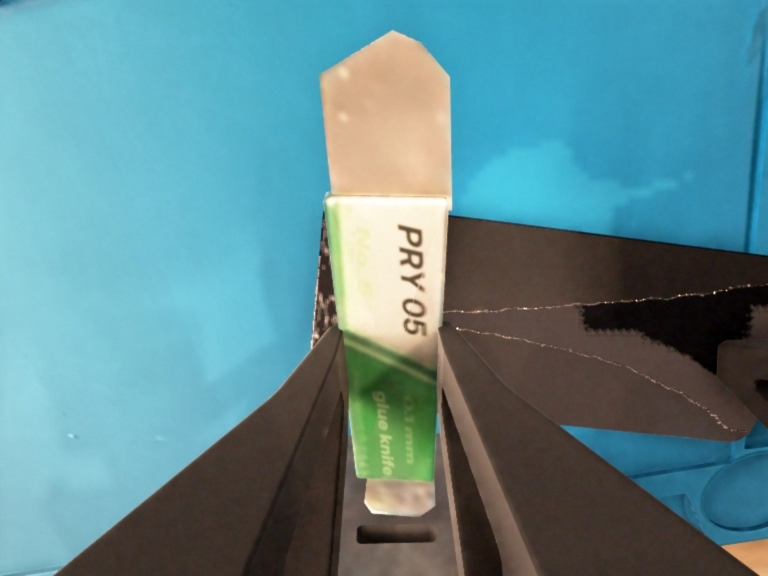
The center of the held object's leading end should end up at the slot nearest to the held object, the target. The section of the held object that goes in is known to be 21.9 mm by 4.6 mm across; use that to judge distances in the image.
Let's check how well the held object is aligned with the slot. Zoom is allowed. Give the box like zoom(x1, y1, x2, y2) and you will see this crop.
zoom(190, 166, 600, 576)
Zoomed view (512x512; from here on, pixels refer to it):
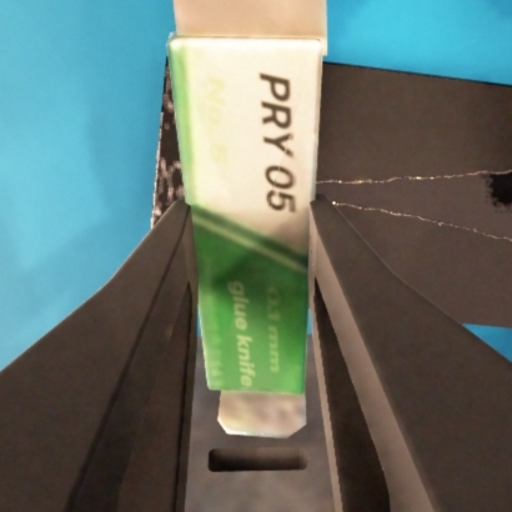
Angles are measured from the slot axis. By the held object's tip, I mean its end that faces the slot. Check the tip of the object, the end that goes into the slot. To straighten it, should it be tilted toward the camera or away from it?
Toward the camera
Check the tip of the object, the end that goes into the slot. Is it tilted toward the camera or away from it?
Away from it
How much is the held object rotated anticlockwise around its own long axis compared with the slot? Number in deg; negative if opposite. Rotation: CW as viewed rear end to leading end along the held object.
-3
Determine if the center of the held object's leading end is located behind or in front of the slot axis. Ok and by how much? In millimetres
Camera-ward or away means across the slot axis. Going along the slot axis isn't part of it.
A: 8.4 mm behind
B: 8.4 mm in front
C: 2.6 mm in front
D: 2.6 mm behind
D
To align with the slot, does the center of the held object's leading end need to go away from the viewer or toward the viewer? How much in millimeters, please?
2.6 mm toward
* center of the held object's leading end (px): (259, 436)
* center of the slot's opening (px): (259, 459)
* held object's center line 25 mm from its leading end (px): (258, 366)
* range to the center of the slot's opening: 16.5 cm
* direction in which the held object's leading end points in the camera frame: [0.02, 0.84, 0.55]
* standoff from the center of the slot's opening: 4.2 mm
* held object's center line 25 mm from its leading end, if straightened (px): (258, 352)
